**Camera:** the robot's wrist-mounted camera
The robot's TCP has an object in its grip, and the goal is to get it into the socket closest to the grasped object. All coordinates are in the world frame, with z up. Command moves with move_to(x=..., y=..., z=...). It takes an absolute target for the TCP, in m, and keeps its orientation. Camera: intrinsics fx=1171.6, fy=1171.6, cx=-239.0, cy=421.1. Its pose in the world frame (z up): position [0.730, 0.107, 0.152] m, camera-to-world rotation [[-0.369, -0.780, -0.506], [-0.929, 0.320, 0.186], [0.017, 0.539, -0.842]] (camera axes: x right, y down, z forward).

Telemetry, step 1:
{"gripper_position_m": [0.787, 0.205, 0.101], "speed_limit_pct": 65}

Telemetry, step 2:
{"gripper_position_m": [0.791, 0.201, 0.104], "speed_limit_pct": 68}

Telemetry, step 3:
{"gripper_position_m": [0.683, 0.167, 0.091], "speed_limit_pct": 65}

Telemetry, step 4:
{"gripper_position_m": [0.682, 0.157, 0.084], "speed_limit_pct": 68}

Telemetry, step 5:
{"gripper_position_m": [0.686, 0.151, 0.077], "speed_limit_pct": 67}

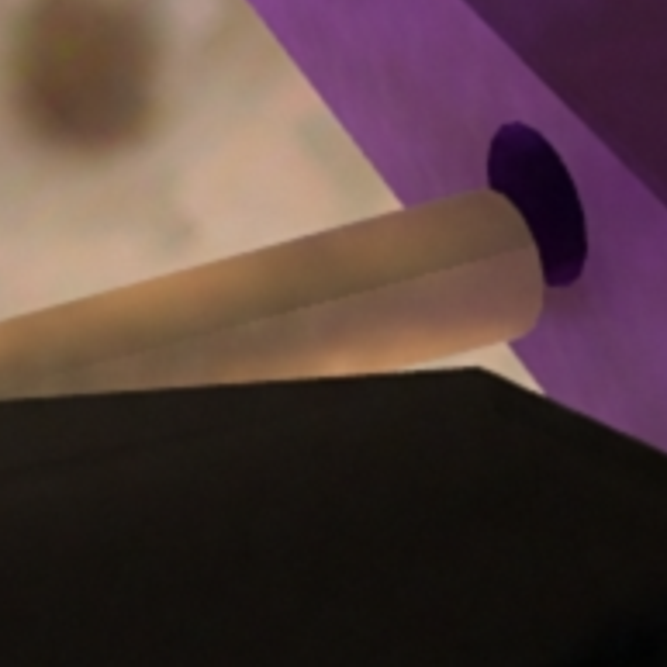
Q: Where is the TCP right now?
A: [0.686, 0.151, 0.077]
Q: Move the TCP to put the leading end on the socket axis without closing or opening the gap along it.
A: move_to(x=0.689, y=0.151, z=0.076)
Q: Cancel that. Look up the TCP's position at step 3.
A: [0.683, 0.167, 0.091]
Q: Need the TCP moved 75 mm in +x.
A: move_to(x=0.761, y=0.151, z=0.077)
